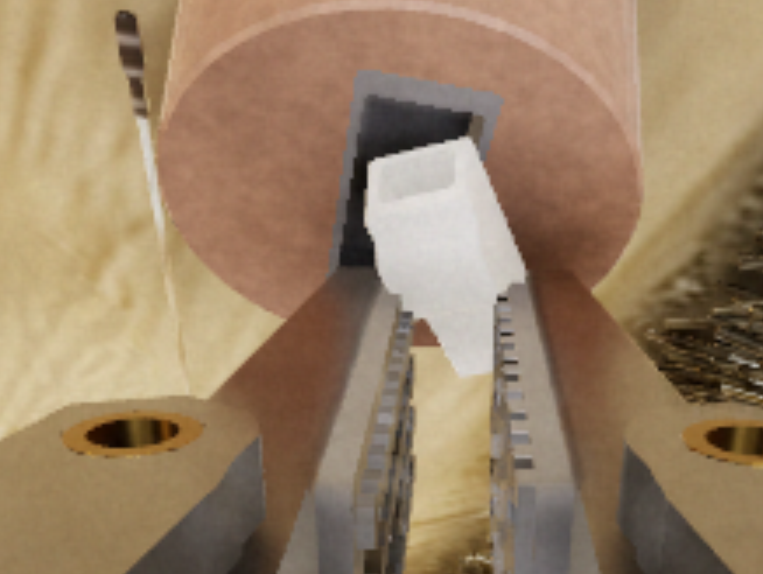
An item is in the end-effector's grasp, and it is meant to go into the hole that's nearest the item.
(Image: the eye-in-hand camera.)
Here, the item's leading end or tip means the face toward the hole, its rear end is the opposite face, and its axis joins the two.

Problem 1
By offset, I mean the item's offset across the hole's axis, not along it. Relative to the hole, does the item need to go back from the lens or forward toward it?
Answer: Forward toward the lens, 3 mm.
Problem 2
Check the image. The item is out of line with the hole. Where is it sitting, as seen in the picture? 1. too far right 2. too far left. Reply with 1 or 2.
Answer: 1
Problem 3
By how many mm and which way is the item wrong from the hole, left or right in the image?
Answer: 6 mm right
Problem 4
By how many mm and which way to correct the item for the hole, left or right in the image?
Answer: 6 mm left
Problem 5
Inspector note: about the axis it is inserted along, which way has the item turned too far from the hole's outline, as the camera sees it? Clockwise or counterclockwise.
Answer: counterclockwise
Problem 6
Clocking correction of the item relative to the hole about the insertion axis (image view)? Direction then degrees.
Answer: CW 30.2 deg
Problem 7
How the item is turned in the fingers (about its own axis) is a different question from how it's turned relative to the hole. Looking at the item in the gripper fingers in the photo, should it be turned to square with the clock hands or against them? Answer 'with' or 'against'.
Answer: with
